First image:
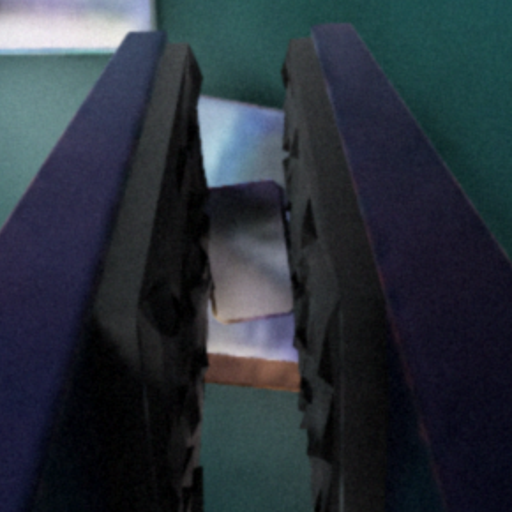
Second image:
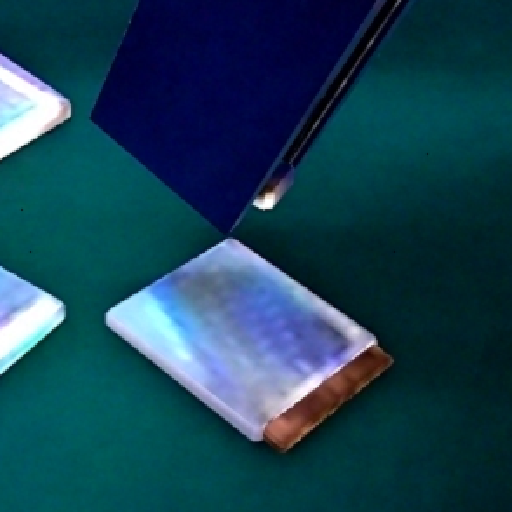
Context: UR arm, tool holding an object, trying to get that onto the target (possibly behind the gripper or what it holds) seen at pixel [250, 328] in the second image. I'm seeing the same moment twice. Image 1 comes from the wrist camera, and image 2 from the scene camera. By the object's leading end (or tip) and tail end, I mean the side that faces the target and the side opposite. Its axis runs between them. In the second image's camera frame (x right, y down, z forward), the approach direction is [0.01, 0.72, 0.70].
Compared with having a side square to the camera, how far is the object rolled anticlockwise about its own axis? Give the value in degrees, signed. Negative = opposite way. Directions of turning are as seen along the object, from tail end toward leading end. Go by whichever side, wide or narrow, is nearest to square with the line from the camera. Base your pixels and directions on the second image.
-24
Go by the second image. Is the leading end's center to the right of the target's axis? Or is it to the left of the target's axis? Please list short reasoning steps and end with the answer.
Leading end at (241, 178), target at (250, 328)
Gap along the axis ≈ 32.1 mm
Pushed straight on, it lands at (227, 327)
Its miss has a component of 23.1 px to the left
Scale that way ≈ 6.2 px/mm
Offset = 23.1 / 6.2 = 3.7 mm
=> left
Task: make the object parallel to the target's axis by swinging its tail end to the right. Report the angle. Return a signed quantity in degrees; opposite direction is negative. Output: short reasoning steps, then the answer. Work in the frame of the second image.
Leading end at (241, 178)
10 mm back along its center line: (248, 125)
If it were straight, that would be at (246, 125)
The difference has a component of 1.1 px to the right
At about 7.06 px/mm, that's 1.1 / 7.06 = 0.2 mm
Its tail end leans asin(0.2 / 10) = 1° that way, so its leading end points to the left
=> -1
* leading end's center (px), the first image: (247, 250)
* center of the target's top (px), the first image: (267, 250)
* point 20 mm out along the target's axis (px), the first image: (268, 266)
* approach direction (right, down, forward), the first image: [0.00, -0.13, 0.99]
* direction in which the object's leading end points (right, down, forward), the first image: [-0.01, -0.14, 0.99]
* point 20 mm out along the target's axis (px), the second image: (260, 239)
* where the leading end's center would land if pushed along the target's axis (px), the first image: (251, 227)
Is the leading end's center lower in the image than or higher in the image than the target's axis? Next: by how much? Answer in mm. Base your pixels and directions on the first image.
higher, 3.0 mm
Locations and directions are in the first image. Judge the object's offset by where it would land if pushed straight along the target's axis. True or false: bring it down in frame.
True
